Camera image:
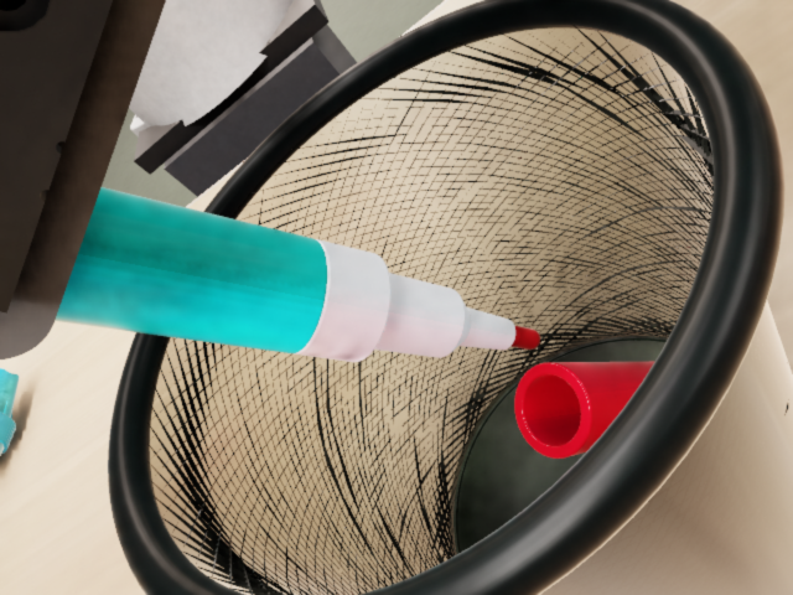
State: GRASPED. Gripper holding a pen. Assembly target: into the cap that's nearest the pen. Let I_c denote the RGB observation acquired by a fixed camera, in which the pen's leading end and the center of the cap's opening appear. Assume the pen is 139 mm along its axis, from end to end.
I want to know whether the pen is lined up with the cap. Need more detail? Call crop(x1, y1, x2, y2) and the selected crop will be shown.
crop(320, 140, 690, 510)
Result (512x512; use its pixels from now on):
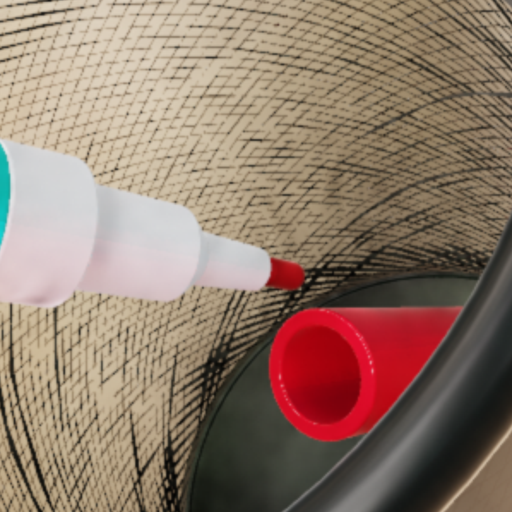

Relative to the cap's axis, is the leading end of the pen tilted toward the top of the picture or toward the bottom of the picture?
down

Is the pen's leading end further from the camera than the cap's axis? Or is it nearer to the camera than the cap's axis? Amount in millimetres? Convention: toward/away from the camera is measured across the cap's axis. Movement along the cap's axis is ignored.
2.4 mm nearer

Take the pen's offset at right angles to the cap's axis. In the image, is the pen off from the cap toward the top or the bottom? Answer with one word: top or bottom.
top

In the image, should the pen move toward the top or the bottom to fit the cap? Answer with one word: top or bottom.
bottom

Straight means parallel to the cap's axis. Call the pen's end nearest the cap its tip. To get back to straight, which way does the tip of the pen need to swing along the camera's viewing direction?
Away from the camera

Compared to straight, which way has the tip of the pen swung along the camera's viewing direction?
Toward the camera
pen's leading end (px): (300, 277)
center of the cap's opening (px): (318, 374)
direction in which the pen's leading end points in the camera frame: [0.84, 0.17, 0.51]
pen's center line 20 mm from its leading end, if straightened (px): (182, 280)
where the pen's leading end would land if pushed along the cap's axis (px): (322, 277)
